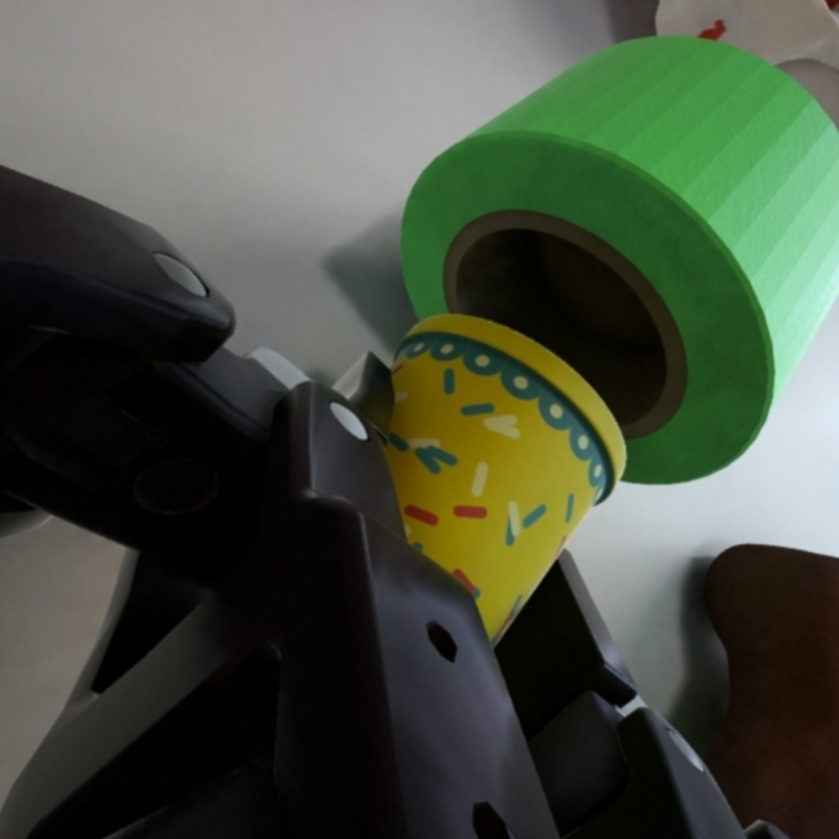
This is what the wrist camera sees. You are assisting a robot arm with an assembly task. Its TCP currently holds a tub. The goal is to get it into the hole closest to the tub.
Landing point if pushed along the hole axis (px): [559, 352]
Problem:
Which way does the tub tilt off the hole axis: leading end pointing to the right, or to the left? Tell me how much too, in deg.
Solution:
Left, 6 deg
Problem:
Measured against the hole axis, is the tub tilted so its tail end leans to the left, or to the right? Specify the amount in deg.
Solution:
Right, 6 deg
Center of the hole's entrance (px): [549, 336]
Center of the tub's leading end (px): [507, 408]
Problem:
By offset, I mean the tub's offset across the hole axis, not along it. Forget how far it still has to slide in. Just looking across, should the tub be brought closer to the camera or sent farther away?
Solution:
closer
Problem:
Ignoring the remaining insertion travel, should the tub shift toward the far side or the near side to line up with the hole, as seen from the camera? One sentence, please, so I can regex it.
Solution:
It should shift toward the near side.
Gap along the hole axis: 18.4 mm
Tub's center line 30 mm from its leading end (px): [415, 536]
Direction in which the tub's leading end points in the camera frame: [0.57, -0.68, 0.46]
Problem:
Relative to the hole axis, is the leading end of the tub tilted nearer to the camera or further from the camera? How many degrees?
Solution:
Nearer, 1 deg
